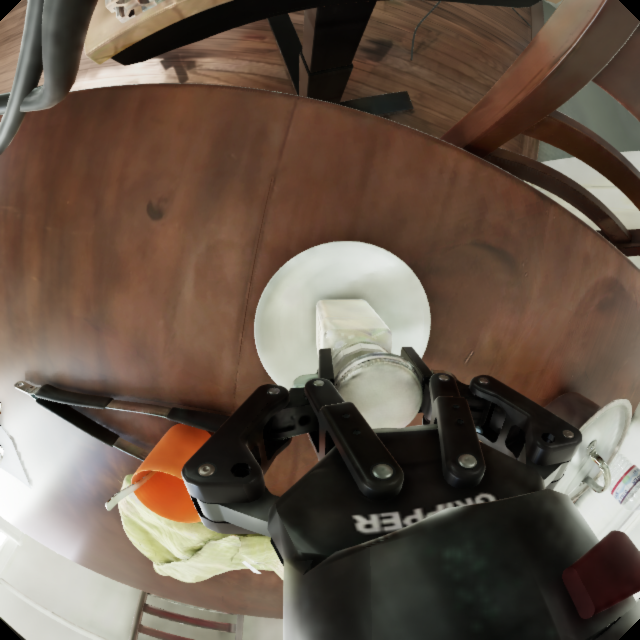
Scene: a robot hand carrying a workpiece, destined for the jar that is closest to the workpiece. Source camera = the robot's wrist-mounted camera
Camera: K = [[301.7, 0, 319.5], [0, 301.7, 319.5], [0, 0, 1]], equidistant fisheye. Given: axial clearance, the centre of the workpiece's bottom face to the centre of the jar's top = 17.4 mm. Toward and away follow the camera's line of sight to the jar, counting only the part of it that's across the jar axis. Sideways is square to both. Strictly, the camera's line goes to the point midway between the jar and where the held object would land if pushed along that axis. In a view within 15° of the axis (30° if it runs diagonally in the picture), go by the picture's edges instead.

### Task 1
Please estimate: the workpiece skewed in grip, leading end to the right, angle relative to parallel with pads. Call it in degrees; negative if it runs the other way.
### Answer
1
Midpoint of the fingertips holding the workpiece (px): (364,361)
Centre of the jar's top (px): (364,380)
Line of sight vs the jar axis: 32°
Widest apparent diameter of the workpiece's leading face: 91 px
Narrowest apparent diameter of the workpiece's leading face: 75 px
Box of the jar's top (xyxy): [328, 348, 397, 409]
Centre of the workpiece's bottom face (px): (375,392)
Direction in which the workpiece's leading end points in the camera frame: [0.00, -0.32, 0.95]
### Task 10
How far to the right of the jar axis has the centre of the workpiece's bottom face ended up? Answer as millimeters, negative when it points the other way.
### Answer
3
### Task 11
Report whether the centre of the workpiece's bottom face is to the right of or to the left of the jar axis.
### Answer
Right
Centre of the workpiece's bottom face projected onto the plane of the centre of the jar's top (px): (368,375)
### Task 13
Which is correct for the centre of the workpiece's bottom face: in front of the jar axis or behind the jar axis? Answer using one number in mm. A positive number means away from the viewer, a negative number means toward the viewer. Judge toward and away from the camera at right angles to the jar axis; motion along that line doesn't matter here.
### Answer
-2
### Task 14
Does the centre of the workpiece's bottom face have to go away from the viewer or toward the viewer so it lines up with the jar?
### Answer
Away
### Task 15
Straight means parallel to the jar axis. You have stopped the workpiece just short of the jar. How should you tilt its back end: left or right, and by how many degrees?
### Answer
Right, 3°
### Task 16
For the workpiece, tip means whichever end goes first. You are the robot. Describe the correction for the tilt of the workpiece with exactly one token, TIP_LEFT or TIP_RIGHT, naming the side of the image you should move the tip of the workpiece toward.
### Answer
TIP_LEFT
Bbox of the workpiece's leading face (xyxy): [330, 351, 419, 428]
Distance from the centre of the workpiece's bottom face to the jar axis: 3 mm
